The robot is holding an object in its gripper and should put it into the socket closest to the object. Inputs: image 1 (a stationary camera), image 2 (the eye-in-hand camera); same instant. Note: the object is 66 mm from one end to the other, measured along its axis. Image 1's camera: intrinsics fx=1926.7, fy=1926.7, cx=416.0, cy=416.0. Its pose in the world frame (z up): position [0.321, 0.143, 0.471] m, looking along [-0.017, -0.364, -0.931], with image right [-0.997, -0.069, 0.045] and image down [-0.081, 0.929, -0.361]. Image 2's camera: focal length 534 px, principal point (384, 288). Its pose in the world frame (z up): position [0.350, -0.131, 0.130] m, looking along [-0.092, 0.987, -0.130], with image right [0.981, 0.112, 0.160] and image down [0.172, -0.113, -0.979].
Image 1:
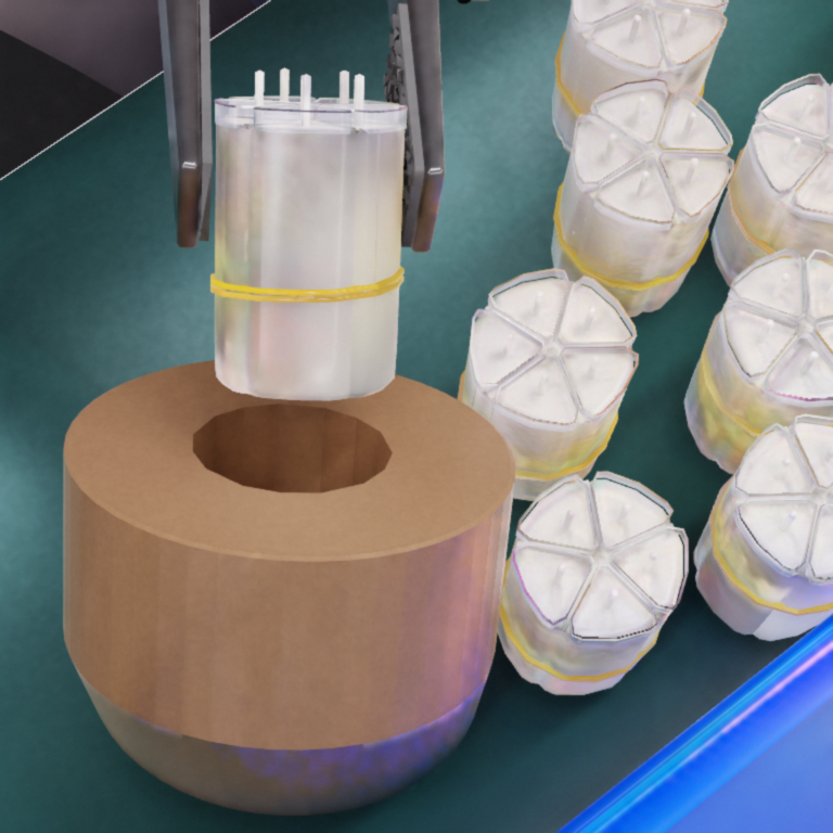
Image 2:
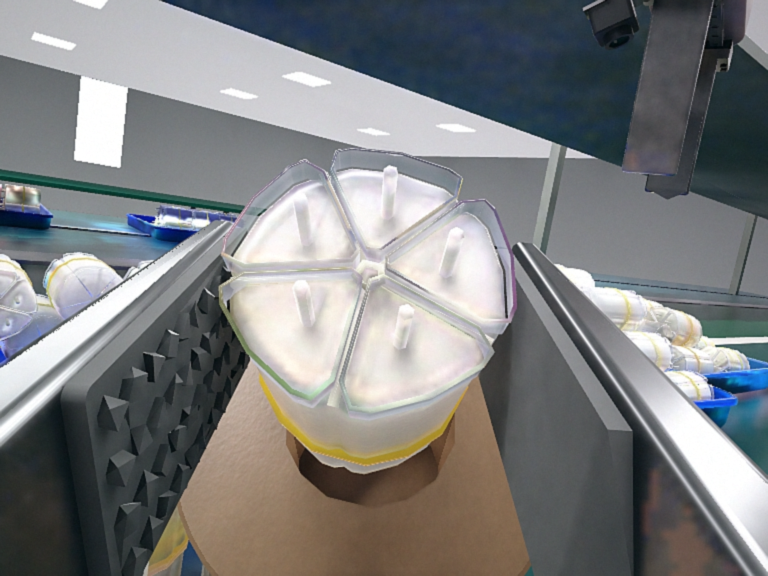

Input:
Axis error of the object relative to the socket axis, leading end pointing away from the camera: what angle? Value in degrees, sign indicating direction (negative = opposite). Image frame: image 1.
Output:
-12.2
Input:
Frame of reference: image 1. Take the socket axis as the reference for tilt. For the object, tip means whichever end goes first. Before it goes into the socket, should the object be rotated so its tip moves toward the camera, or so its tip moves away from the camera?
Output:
It should be rotated so its tip moves away from the camera.
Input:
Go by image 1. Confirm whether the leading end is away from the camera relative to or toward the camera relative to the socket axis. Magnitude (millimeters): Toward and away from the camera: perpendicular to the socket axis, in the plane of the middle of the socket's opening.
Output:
Toward, 0.1 mm
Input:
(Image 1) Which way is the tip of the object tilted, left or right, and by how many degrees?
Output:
Right, 2.2 degrees
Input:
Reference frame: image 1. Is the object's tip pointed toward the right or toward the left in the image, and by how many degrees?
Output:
Toward the right, 2.2°
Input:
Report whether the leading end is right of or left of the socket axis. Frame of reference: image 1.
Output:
Right
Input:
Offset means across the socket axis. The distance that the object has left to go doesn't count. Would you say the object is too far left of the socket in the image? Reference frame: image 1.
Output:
No
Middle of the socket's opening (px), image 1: (292, 446)
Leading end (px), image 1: (304, 382)
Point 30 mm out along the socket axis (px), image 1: (299, 318)
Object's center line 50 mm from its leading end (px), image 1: (309, 147)
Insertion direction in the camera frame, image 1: [-0.08, 0.90, 0.43]
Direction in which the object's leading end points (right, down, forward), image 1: [-0.03, 0.97, 0.23]
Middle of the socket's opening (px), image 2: (370, 418)
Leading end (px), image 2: (364, 388)
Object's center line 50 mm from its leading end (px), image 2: (368, 292)
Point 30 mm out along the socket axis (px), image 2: (373, 355)
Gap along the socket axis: 15.4 mm
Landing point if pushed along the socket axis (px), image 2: (363, 417)
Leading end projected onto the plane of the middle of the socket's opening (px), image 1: (300, 447)
